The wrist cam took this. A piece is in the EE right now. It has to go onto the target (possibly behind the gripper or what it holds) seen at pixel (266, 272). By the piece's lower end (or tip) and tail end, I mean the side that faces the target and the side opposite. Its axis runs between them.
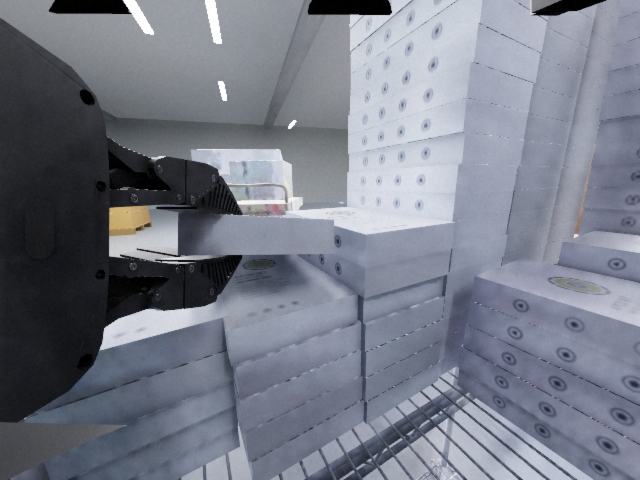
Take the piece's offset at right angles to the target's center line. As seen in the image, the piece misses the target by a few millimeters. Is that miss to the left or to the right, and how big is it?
To the left, 13.9 mm
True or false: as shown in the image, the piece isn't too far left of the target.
False
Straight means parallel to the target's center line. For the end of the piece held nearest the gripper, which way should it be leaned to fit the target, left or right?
left
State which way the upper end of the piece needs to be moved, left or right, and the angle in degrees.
Left, 5.1 degrees
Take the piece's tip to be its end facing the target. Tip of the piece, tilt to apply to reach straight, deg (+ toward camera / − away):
-12.3°
